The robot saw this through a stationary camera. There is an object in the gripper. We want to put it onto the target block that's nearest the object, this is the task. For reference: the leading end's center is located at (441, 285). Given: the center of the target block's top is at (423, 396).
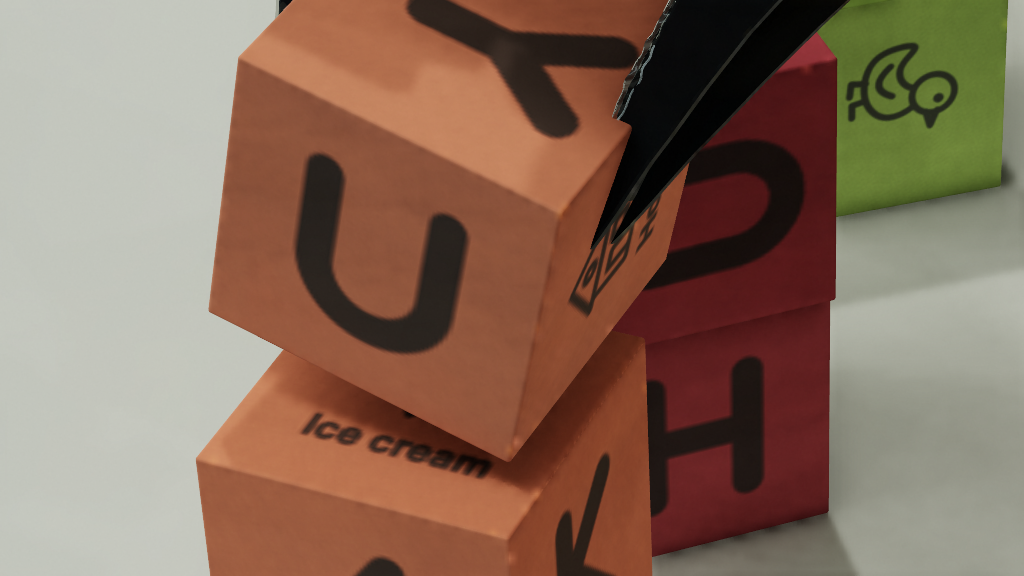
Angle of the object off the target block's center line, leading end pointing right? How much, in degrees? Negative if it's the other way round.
-10
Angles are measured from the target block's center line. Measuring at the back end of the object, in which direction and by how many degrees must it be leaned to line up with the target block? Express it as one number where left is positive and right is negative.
+10°
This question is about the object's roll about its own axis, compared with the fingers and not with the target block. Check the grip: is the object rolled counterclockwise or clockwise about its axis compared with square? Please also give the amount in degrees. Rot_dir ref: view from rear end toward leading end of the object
0°
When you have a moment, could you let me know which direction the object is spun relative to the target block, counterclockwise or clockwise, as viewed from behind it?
Clockwise
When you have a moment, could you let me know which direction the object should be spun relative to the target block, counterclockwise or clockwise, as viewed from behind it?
Counterclockwise
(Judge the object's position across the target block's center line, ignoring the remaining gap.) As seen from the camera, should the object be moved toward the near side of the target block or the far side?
near
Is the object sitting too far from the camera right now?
Yes
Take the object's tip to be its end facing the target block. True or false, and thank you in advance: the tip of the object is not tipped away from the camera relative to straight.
False
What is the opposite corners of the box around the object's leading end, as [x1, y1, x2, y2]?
[206, 120, 666, 464]
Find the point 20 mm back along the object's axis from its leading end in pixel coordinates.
(459, 187)
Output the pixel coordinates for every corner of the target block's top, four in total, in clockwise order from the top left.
(346, 266), (648, 336), (509, 540), (191, 458)
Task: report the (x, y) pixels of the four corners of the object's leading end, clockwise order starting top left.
(378, 120), (666, 259), (509, 464), (206, 312)
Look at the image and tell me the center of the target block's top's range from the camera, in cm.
53.2 cm
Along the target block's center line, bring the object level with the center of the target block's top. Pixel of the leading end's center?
(446, 359)
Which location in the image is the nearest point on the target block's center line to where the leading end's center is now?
(418, 321)
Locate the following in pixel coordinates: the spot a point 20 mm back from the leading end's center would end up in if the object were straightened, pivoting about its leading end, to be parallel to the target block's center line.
(433, 171)
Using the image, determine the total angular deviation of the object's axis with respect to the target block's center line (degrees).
14
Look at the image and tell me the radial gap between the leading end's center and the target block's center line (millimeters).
9.0
